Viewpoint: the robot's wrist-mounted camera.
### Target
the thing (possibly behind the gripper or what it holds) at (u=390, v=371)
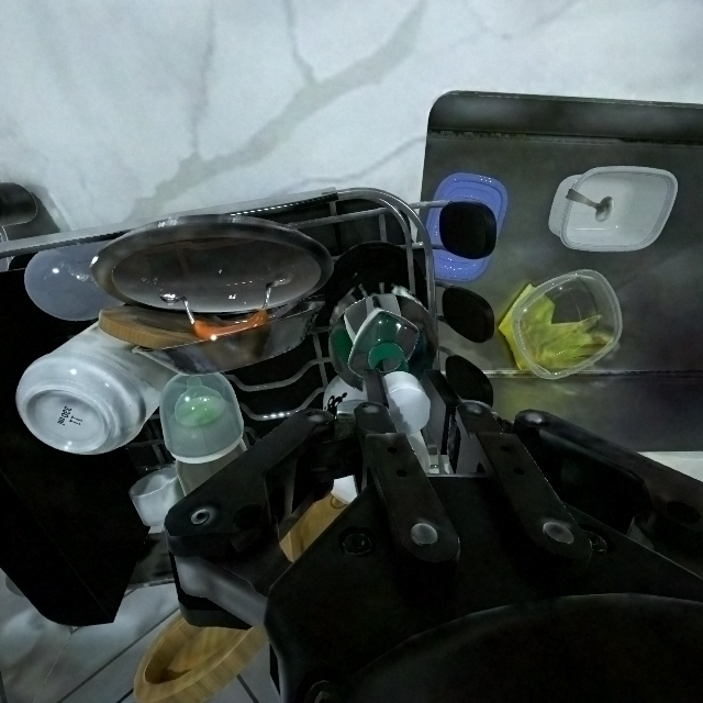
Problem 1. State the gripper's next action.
Tilt the held cap's rear end 3° left and 8° farther from the camera, pivoting on its leading end. Move the held cap 3.2 mm farther from the camera. Then guide it straight on.
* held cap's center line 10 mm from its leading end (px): (401, 403)
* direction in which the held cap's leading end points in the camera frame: [-0.06, -0.30, 0.95]
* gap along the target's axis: 27.7 mm
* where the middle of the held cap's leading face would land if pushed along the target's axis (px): (388, 367)
